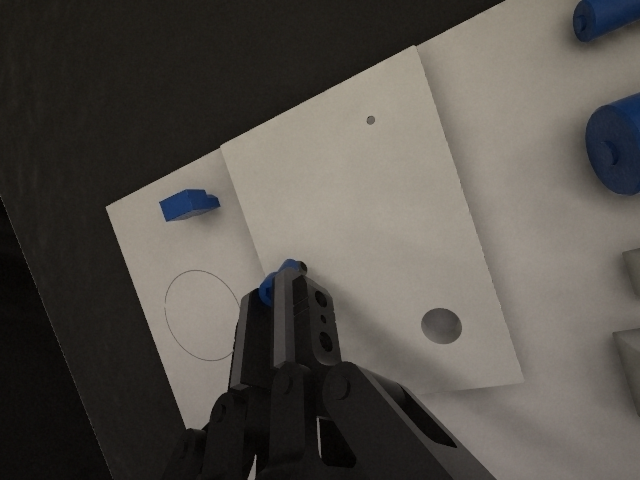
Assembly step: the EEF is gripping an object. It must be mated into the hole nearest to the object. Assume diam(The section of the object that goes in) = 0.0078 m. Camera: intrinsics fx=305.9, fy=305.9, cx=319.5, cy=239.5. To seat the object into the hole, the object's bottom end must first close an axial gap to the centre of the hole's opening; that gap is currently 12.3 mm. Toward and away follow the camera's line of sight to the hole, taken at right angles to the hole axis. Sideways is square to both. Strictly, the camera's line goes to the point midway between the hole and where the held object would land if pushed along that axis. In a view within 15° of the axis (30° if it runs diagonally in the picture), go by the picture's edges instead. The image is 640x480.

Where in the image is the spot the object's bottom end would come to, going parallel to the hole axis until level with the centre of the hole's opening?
[301, 260]

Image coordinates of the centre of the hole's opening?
[299, 269]

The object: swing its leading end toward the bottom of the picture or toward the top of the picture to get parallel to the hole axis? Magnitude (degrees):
Can't tell exactly from this view: probably between 5 degrees up and 29 degrees down. A closer look or another angle would help.

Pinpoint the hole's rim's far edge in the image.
[292, 273]

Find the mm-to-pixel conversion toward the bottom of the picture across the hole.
2.0

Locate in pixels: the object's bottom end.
[291, 265]

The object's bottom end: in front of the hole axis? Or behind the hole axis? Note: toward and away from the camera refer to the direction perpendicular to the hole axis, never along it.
In front

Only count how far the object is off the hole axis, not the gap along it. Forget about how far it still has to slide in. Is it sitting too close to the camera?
Yes

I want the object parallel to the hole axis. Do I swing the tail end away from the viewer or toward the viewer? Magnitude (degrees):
Unclear from this view: probably between 27 degrees toward and 7 degrees away. I'd look again from closer, or from another side.

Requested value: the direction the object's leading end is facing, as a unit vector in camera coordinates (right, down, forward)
[0.17, -0.33, 0.93]
